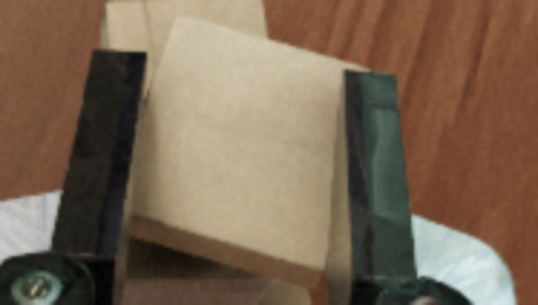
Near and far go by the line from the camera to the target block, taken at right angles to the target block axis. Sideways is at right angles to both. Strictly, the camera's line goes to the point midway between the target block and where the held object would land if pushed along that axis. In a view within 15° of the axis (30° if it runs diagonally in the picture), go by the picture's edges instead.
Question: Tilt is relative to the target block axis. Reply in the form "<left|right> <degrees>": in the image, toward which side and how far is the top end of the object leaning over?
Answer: left 4

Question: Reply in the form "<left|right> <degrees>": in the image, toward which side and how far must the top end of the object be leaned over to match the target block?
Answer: right 4

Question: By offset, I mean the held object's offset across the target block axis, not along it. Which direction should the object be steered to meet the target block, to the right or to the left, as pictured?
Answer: It should be steered to the left.

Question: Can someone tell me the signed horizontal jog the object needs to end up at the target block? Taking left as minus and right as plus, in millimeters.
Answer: -7 mm

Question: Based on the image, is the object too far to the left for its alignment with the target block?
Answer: No

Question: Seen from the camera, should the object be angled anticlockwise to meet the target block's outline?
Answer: Yes

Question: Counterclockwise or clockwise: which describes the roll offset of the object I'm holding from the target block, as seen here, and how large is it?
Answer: Clockwise, 17°.

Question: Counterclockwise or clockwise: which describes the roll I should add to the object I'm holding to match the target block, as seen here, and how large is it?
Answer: Counterclockwise, 17°.

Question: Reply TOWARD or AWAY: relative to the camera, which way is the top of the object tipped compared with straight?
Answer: TOWARD

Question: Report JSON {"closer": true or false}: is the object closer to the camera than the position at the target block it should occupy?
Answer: {"closer": false}

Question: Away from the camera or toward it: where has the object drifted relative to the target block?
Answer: Away from it

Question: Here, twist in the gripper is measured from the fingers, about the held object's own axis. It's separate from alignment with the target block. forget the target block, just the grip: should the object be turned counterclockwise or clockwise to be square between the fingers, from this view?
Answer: counterclockwise

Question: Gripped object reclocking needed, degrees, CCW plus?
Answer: +12°

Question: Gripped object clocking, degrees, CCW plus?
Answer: -12°
